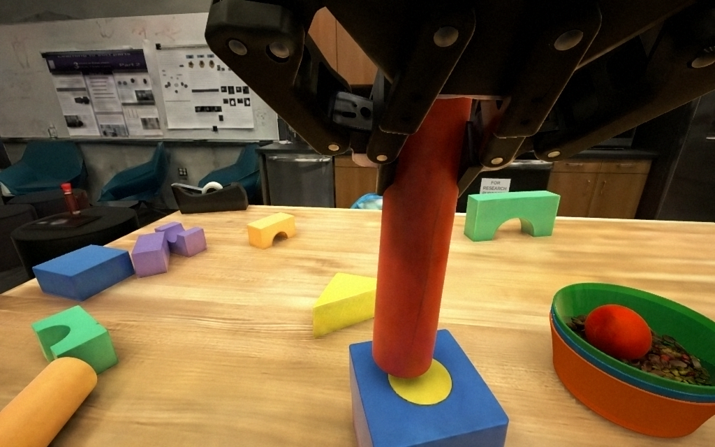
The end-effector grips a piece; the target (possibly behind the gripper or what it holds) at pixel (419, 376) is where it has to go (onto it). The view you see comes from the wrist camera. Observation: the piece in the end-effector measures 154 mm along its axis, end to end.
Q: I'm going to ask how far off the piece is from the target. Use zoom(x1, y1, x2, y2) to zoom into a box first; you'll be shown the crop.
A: zoom(240, 137, 550, 447)
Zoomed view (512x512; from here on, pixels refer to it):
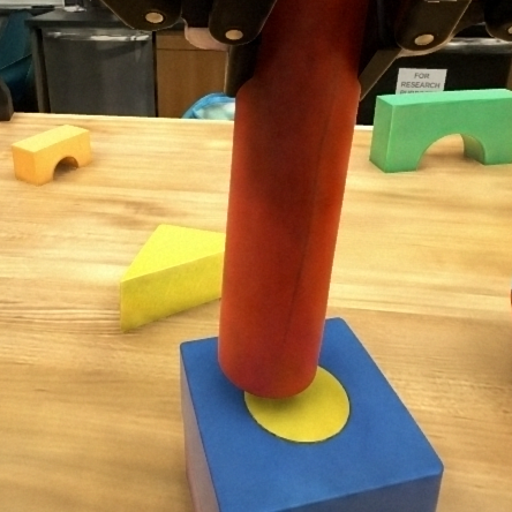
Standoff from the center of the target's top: 10.2 mm
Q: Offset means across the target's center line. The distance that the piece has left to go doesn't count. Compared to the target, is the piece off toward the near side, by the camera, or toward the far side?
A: Toward the far side, 5.5 mm.
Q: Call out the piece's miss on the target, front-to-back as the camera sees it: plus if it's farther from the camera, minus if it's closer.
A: +5.5 mm
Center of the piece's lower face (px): [266, 359]
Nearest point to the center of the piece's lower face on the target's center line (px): [297, 374]
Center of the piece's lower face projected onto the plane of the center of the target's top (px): [265, 379]
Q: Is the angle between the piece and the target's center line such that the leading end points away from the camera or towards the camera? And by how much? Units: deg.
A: 1° away
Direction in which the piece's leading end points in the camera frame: [-0.04, 0.92, 0.39]
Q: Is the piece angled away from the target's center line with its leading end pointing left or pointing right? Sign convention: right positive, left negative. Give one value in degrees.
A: -3
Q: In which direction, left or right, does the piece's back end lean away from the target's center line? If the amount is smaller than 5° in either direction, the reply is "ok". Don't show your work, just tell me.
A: ok
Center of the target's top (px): [296, 395]
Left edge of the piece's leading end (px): [217, 350]
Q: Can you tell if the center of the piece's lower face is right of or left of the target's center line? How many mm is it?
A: 11.7 mm left
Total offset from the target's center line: 12.9 mm
